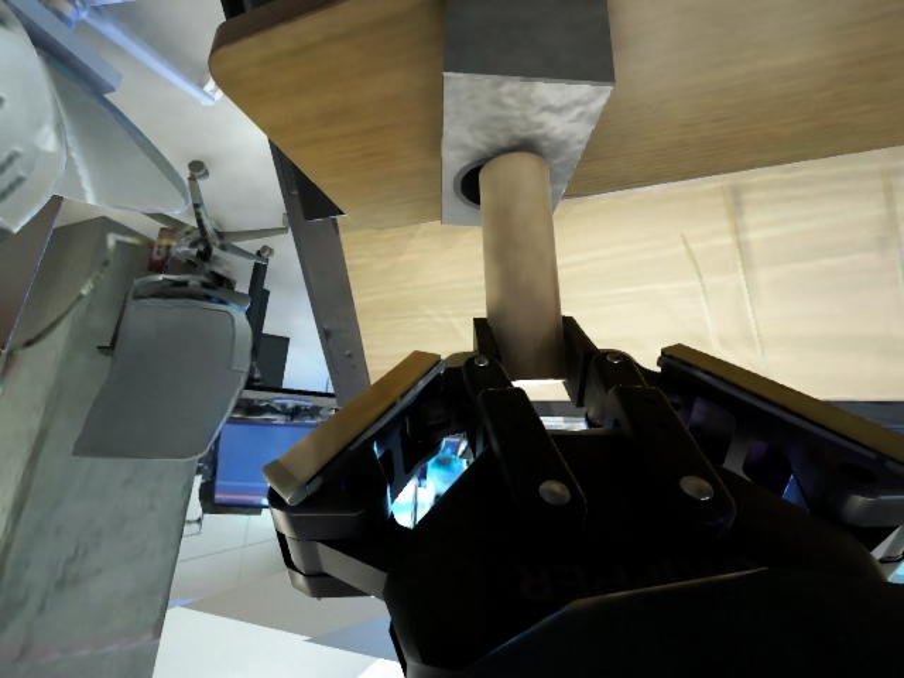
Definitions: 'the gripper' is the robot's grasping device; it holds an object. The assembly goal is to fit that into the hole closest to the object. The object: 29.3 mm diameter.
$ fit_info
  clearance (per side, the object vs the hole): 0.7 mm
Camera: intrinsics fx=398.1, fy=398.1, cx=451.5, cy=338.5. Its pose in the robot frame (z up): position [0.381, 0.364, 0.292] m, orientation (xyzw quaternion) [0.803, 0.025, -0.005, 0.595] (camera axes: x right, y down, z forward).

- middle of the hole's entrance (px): [493, 186]
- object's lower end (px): [513, 172]
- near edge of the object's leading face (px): [514, 150]
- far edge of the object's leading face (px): [512, 191]
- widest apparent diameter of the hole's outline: 67 px
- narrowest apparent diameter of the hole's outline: 44 px
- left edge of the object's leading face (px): [479, 176]
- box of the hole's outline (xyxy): [460, 163, 527, 206]
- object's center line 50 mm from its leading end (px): [521, 284]
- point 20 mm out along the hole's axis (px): [493, 224]
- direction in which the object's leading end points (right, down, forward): [-0.04, -0.98, 0.18]
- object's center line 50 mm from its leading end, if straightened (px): [514, 279]
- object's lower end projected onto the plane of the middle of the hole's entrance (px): [513, 166]

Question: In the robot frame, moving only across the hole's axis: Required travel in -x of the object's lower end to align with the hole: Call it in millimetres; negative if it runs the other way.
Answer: 6.6

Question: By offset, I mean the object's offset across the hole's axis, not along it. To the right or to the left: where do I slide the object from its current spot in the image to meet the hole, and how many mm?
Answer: To the left, 8.7 mm

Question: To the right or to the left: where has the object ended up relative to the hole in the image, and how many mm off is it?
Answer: To the right, 8.7 mm

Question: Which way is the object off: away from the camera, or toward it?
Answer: toward

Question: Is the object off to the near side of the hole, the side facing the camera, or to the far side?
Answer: near

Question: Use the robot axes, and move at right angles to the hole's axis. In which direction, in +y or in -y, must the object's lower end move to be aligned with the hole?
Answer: -y

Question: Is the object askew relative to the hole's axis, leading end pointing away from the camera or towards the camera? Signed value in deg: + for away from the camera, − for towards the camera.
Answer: -7

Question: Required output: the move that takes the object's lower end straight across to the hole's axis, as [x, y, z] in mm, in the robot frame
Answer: [-6.6, -13.6, 0.0]

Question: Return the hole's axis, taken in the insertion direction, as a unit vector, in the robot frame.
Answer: [0.00, 0.00, -1.00]

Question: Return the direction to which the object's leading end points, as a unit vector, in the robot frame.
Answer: [-0.08, 0.11, -0.99]

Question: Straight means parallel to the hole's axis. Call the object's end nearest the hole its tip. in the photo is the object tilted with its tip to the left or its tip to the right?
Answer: left
